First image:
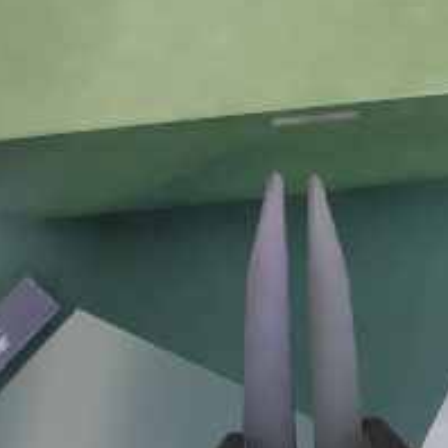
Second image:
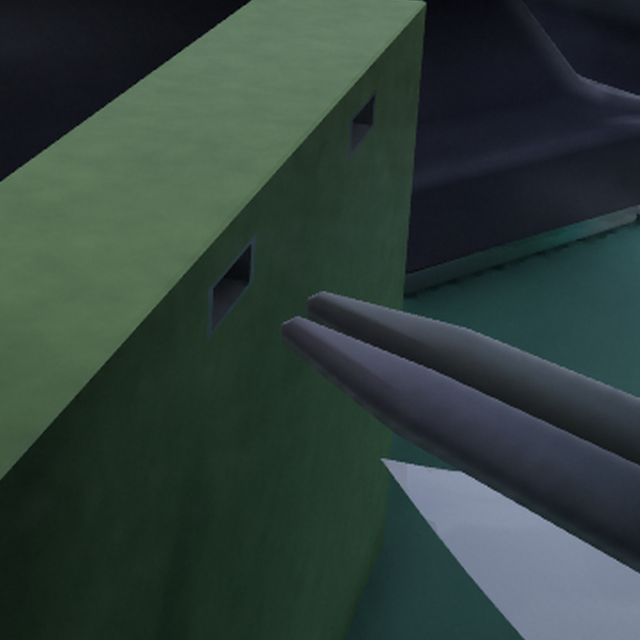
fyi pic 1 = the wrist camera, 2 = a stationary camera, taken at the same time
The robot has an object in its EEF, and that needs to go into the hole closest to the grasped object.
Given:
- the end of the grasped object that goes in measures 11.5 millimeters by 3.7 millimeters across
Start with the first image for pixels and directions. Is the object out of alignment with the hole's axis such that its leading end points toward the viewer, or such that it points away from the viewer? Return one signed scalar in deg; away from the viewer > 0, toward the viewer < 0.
-16
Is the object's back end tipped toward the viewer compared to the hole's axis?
no
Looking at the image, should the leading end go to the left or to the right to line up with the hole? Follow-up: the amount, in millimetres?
right, 3.9 mm
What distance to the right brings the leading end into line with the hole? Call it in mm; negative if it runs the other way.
3.9
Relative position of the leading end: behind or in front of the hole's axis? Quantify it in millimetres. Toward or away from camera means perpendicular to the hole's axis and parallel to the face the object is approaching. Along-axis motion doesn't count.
in front, 0.2 mm
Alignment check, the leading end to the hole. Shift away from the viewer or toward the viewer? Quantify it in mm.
away, 0.2 mm
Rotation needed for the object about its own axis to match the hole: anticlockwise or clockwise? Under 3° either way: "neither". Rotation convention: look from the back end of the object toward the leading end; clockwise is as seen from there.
clockwise
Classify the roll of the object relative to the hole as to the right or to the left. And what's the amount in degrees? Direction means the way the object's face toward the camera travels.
left, 8°
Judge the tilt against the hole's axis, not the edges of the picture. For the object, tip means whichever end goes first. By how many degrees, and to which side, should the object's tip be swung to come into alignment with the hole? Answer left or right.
5 degrees, left
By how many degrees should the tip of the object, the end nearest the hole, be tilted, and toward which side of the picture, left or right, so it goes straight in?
5° to the left
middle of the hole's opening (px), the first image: (316, 118)
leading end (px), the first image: (294, 170)
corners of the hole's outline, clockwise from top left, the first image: (272, 119), (360, 110), (357, 117), (273, 126)
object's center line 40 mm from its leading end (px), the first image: (303, 432)
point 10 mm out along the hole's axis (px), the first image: (324, 188)
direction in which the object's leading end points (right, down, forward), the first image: [-0.03, -1.00, -0.08]
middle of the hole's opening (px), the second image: (232, 285)
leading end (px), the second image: (291, 312)
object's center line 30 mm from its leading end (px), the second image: (581, 452)
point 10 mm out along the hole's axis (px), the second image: (331, 300)
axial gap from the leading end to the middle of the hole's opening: 7.1 mm
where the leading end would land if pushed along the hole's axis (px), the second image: (219, 300)
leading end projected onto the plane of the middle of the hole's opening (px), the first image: (288, 121)
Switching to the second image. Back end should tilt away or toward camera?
toward
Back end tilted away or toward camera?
away
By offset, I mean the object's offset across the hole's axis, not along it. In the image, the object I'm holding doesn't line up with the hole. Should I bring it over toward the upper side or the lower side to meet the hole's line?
upper
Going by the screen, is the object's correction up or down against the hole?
The correction is up on the screen.
